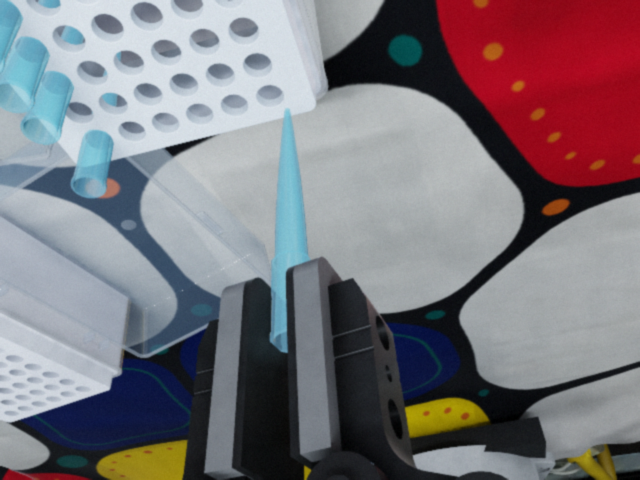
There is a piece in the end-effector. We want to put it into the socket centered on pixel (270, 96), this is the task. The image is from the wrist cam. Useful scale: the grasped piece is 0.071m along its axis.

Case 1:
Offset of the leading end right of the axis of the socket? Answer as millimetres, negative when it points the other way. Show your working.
Leading end at x=287, y=110, socket at x=270, y=96
Gap along the axis ≈ 8.6 mm
Pushed straight in, it lands at x=286, y=90
Its miss has a component of 16.4 px right
Scale that way ≈ 3.58 px/mm
Offset = 16.4 / 3.58 = 4.6 mm
So: 4.6
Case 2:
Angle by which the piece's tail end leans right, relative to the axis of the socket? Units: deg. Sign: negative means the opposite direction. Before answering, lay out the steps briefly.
Leading end at x=287, y=110
50 mm back along its center line: x=291, y=255
If it were straight, that would be at x=294, y=259
The difference has a component of 3.2 px left
At about 4.66 px/mm, that's 3.2 / 4.66 = 0.7 mm
Its tail end leans asin(0.7 / 50) = 1° that way, so its leading end points right
So: -1
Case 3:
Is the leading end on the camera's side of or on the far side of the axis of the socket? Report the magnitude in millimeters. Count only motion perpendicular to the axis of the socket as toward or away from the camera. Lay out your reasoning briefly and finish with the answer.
Leading end at x=287, y=110, socket at x=270, y=96
Gap along the axis ≈ 8.6 mm
Pushed straight in, it lands at x=286, y=90
Its miss has a component of 6.2 px towards the camera
Scale that way ≈ 2.93 px/mm
Offset = 6.2 / 2.93 = 2.1 mm
So: Camera's side, 2.1 mm
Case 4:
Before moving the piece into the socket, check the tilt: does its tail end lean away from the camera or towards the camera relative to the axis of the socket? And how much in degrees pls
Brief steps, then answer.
If it were straight, the piece would be seen about 39° from end-on
It's seen about 37° from end-on
Its tail end leans 39 - 37 = 2° towards the camera, so its leading end points away from the camera
So: Towards, 2°
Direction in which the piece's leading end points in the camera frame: [-0.05, -0.77, 0.64]
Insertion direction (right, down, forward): [-0.07, -0.78, 0.62]
